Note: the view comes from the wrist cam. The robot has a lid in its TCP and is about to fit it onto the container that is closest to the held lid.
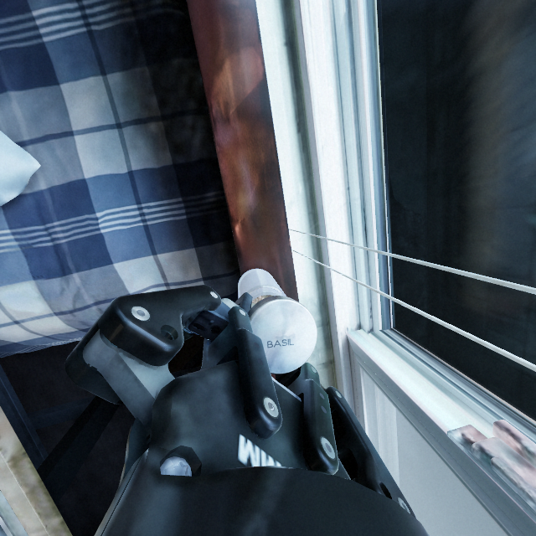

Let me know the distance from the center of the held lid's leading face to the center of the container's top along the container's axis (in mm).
31.9 mm
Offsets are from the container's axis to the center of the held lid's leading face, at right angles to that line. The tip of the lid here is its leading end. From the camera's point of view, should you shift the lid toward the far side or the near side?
The far side
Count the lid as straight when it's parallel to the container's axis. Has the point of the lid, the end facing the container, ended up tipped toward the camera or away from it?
Away from it
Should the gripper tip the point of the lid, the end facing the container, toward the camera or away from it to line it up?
Toward the camera
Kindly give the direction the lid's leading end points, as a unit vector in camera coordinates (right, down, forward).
[-0.21, -0.02, 0.98]
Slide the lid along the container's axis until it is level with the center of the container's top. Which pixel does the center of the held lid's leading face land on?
(269, 310)
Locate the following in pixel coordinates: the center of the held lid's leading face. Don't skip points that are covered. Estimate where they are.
(276, 330)
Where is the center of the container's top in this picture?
(266, 315)
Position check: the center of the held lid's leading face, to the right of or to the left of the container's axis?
Right
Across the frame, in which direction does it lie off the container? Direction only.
right
